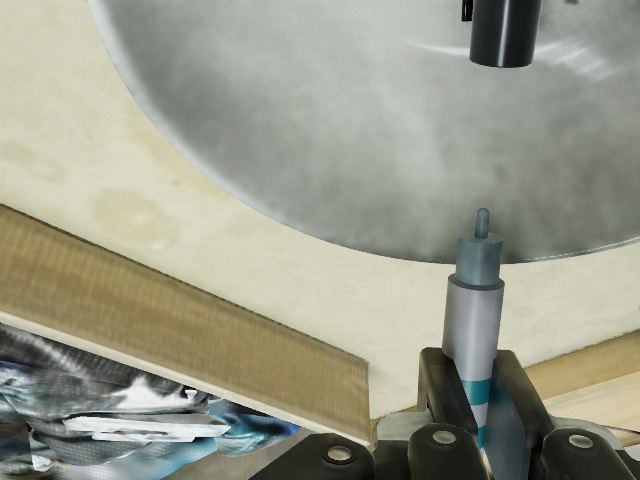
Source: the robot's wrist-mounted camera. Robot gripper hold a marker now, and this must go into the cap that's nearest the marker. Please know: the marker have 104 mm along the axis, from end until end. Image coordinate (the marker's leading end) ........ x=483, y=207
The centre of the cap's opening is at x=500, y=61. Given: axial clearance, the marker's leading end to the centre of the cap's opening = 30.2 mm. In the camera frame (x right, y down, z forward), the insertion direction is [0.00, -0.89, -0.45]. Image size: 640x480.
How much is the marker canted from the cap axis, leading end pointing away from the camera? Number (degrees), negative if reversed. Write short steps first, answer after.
Leading end at x=483, y=207
30 mm back along its center line: x=470, y=336
If it were straight, that would be at x=469, y=325
The difference has a component of 12.0 px toward the camera
At about 2.4 px/mm, that's 12.0 / 2.4 = 5.0 mm
Its rear end leans asin(5.0 / 30) = 10° that way, so its leading end points away from the camera
Answer: 10
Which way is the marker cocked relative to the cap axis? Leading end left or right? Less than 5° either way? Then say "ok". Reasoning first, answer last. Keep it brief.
Leading end at x=483, y=207
30 mm back along its center line: x=470, y=336
If it were straight, that would be at x=469, y=325
The difference has a component of 2.5 px right
At about 4.48 px/mm, that's 2.5 / 4.48 = 0.6 mm
Its rear end leans asin(0.6 / 30) = 1° that way, so its leading end points left
Answer: ok
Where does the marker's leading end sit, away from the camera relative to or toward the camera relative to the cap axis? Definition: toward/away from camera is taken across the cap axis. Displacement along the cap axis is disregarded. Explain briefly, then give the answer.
Leading end at x=483, y=207, cap at x=500, y=61
Gap along the axis ≈ 30.2 mm
Pushed straight in, it lands at x=500, y=64
Its miss has a component of 3.3 px toward the camera
Scale that way ≈ 1.1 px/mm
Offset = 3.3 / 1.1 = 3.0 mm
Answer: toward
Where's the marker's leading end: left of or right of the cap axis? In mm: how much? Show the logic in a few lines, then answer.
Leading end at x=483, y=207, cap at x=500, y=61
Gap along the axis ≈ 30.2 mm
Pushed straight in, it lands at x=500, y=64
Its miss has a component of 0.9 px right
Scale that way ≈ 5.26 px/mm
Offset = 0.9 / 5.26 = 0.2 mm
Answer: right, 0.2 mm
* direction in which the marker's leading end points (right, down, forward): [0.03, -0.96, -0.29]
